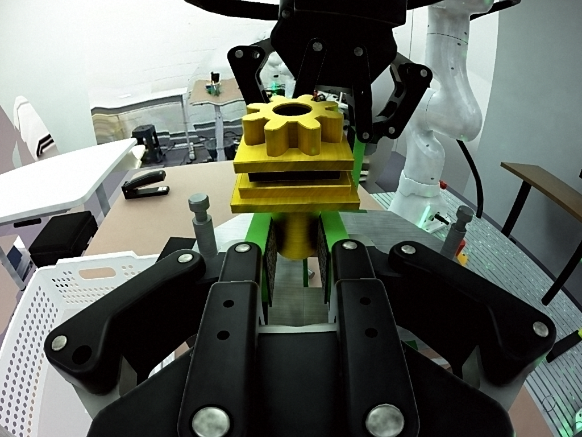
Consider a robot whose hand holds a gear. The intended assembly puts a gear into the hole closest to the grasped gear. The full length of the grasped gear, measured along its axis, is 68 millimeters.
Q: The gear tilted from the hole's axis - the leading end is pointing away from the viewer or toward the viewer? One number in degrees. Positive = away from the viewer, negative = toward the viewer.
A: +12
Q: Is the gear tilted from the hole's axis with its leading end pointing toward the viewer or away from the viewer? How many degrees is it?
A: away, 12°
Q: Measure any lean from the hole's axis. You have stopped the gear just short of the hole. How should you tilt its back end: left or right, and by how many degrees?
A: Right, 2°
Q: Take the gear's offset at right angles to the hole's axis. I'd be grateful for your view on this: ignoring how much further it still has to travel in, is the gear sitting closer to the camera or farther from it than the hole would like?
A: closer
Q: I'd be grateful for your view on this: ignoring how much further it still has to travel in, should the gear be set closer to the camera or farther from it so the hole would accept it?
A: farther
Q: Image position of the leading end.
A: (296, 242)
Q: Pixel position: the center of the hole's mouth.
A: (336, 261)
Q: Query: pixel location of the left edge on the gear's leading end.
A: (275, 240)
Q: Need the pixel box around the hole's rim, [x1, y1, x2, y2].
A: [302, 239, 375, 286]
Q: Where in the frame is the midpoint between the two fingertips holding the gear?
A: (296, 224)
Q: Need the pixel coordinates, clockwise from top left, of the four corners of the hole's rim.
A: (302, 239), (361, 241), (375, 286), (303, 286)
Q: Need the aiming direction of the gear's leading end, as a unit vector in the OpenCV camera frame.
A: [0.04, 0.70, 0.71]
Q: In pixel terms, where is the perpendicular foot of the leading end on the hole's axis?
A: (340, 242)
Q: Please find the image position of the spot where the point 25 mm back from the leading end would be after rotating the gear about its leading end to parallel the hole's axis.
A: (299, 198)
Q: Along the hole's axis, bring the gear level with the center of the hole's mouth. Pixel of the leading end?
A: (295, 261)
